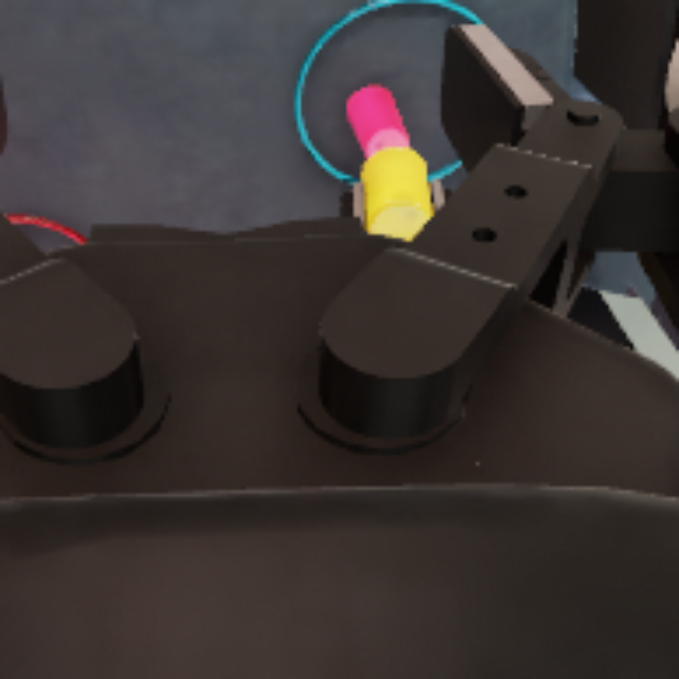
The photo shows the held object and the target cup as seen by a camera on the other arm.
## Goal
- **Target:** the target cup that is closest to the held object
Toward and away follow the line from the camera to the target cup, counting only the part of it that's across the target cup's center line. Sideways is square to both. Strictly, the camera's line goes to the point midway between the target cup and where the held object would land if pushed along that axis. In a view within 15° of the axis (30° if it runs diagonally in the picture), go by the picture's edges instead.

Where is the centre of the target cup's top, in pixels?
(387,148)
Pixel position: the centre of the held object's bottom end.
(394,174)
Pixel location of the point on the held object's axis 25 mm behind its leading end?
(397,198)
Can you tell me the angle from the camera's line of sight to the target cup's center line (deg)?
33
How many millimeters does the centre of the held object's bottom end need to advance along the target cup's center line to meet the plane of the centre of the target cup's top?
Hard to tell from this far: about 7 to 56 mm. A closer look would help.
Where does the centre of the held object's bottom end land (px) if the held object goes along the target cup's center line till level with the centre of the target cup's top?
(382,146)
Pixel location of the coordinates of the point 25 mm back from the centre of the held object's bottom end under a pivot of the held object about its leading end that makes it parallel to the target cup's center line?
(403,198)
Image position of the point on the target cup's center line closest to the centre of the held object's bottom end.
(399,177)
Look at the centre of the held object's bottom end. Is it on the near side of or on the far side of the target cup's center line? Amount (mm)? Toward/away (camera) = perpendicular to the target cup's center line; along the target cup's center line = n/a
Hard to tell from this view: probably between 5.0 mm to the near side and 6.0 mm to the far side. I'd look again from closer, or from another side.
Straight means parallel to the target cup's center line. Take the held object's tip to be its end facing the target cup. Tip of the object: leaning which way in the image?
Right
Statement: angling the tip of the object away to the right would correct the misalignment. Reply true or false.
false
